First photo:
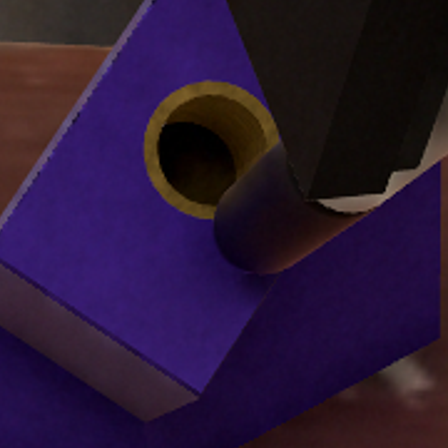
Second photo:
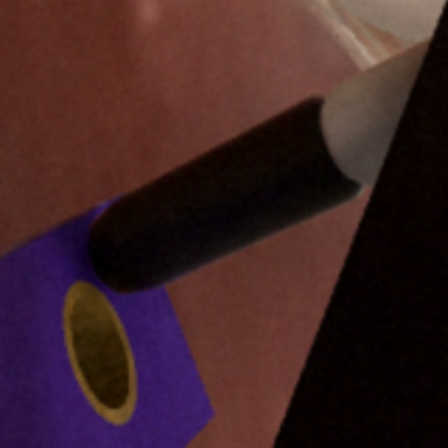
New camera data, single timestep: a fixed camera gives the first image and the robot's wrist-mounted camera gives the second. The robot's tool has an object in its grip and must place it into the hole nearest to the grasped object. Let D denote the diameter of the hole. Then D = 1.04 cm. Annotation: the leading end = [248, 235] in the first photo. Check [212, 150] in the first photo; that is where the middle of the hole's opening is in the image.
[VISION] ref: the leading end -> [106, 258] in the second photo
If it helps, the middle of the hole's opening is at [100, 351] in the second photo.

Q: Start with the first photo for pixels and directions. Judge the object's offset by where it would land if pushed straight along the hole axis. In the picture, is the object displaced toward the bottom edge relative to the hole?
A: Yes

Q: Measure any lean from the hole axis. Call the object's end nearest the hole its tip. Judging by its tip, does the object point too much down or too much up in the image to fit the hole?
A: down

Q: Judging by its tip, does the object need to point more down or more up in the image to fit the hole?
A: up
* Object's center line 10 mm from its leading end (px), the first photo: [280, 210]
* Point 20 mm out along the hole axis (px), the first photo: [248, 119]
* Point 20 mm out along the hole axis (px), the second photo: [290, 268]
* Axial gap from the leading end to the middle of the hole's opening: 0.16 cm
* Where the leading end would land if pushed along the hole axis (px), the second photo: [92, 264]
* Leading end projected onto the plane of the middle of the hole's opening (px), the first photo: [245, 237]
